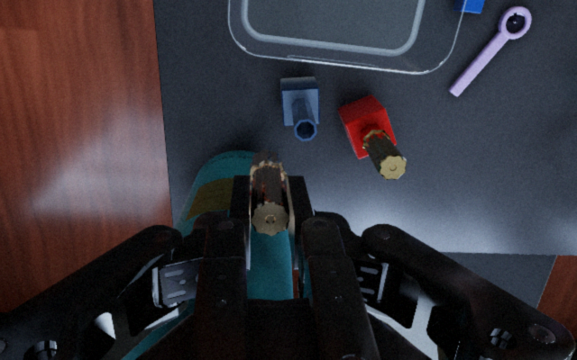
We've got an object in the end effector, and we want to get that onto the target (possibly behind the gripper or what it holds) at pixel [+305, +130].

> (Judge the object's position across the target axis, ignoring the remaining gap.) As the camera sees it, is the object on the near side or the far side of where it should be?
the far side
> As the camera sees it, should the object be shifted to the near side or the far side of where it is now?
the near side
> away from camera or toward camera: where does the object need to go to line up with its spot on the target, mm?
toward camera, 7.5 mm
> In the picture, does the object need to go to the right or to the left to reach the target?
It needs to go to the right.
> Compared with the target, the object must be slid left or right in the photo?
Right
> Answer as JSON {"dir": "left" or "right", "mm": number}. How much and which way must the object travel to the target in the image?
{"dir": "right", "mm": 21.7}
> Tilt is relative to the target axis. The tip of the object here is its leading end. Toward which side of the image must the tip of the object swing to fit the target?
Right
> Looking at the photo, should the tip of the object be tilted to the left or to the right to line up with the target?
To the right.
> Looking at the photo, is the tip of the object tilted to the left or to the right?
To the left.
